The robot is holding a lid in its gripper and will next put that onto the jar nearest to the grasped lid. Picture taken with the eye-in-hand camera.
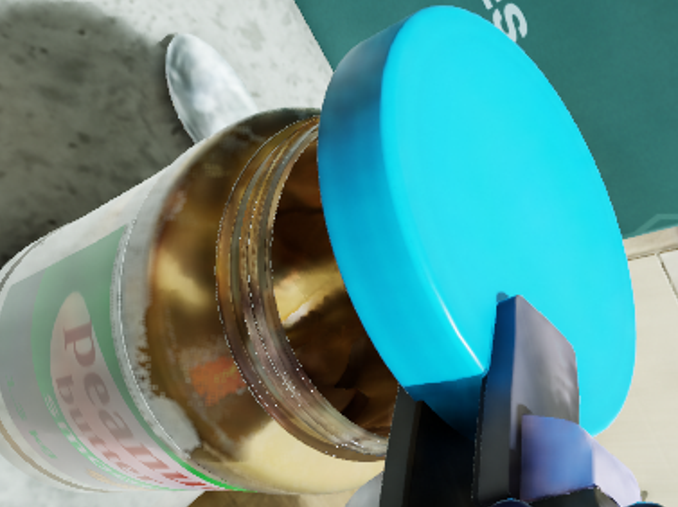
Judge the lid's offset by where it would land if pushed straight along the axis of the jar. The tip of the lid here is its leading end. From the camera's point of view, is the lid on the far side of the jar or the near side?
The near side
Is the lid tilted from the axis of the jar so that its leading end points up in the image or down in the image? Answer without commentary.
Down
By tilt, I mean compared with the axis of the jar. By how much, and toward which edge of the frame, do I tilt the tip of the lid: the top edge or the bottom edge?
5° toward the top edge
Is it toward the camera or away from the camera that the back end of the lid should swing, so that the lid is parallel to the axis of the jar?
Toward
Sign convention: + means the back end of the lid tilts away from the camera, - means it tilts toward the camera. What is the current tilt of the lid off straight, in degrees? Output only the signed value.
+11
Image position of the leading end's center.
(475, 236)
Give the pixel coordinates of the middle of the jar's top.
(412, 270)
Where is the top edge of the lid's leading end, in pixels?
(401, 36)
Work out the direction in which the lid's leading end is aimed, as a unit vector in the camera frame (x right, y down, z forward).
[-0.82, 0.32, 0.47]
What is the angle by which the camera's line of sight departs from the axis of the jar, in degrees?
44 degrees
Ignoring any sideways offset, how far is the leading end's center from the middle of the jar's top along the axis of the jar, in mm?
28.9 mm
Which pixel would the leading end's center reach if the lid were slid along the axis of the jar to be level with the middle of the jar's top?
(389, 261)
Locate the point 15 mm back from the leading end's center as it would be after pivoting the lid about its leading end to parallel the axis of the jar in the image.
(527, 221)
